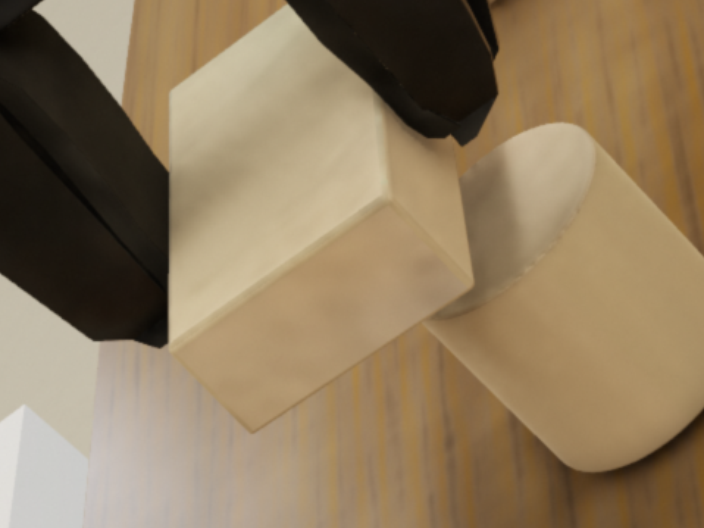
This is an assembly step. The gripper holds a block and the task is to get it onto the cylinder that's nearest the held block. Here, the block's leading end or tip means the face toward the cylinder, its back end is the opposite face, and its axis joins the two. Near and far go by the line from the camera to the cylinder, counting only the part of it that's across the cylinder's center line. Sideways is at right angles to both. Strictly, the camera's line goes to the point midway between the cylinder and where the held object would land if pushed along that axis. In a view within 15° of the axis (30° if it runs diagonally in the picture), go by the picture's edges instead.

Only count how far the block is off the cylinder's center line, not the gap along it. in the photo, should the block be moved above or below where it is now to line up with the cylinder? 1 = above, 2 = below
1
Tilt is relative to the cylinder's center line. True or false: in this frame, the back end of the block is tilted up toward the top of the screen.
True
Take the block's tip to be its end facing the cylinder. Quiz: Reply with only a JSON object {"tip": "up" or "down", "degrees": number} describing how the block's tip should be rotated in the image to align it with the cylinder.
{"tip": "up", "degrees": 3}
